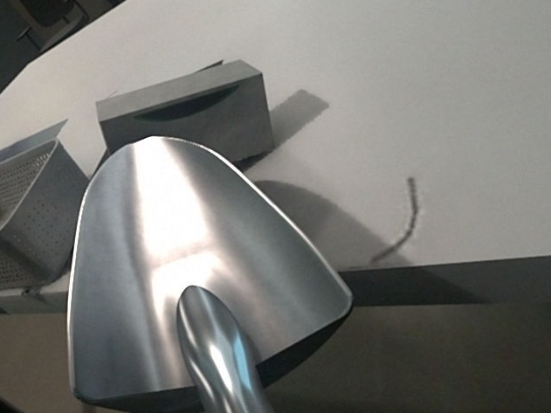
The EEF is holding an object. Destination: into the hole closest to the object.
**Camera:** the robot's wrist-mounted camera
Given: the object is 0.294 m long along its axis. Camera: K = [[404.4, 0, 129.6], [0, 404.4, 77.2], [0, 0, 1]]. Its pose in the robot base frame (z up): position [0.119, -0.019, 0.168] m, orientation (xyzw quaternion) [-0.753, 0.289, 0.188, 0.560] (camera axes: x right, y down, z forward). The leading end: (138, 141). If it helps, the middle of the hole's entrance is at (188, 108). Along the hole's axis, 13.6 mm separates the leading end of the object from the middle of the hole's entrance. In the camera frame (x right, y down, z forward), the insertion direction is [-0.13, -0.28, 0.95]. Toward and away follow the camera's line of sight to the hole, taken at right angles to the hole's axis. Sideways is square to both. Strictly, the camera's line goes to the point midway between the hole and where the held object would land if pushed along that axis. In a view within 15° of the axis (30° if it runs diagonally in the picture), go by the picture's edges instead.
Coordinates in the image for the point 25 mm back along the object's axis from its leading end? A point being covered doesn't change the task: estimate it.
(147, 164)
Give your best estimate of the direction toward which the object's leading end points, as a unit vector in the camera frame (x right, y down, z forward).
[-0.15, -0.30, 0.94]
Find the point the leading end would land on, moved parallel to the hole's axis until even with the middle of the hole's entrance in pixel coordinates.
(134, 131)
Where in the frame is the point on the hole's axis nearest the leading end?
(194, 116)
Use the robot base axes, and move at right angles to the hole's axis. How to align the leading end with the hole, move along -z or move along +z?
-z
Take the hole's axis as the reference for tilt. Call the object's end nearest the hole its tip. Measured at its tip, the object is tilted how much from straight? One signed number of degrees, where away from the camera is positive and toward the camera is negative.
-1.7°
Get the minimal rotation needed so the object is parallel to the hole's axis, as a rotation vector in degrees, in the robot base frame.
[-2, 0, 0]
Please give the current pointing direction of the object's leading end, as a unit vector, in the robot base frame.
[0.12, 0.99, 0.03]
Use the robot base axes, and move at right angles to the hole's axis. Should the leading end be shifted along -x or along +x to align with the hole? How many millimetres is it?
32.3 mm +x
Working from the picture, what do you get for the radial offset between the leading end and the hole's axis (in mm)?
33.8
